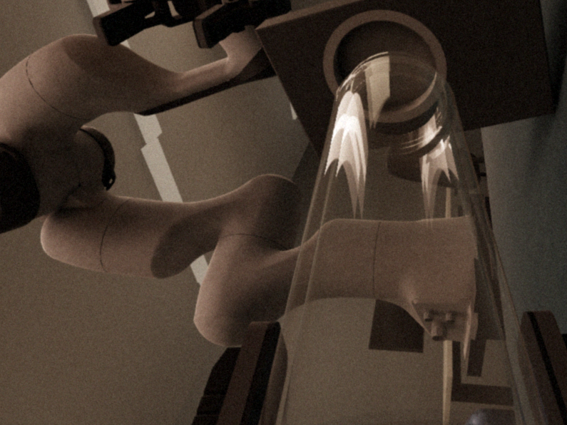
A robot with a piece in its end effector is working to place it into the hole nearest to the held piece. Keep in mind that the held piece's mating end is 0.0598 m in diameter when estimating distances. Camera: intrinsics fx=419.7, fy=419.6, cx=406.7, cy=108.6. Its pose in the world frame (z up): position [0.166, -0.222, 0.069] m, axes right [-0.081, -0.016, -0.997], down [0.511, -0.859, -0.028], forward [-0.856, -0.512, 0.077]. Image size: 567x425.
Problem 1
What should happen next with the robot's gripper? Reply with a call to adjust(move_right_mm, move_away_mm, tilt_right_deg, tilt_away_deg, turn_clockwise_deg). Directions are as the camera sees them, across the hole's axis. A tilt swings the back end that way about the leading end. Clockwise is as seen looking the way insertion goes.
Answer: adjust(-9.5, -12.4, -6, 3, 0)
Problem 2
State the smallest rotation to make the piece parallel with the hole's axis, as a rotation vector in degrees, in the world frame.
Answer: [0, -7, -1]
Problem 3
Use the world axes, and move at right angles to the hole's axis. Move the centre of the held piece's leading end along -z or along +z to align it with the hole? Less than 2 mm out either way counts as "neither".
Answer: +z
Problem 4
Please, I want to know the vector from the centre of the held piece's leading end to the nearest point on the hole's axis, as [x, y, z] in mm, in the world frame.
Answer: [0.0, 14.4, 6.0]
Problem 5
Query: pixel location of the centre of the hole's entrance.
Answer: (384,70)
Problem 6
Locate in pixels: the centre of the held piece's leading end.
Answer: (394,96)
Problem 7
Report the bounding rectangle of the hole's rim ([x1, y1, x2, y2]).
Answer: [333, 20, 436, 114]
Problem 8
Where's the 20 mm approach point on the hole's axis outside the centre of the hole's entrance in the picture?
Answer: (379,86)
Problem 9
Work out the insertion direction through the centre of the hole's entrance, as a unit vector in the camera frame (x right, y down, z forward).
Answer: [0.08, -0.51, 0.86]
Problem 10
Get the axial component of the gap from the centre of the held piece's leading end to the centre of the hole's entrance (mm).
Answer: 5
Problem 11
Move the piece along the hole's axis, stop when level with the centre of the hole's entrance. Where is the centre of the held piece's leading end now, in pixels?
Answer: (395,92)
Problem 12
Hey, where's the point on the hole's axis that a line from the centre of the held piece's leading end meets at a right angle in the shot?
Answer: (383,74)
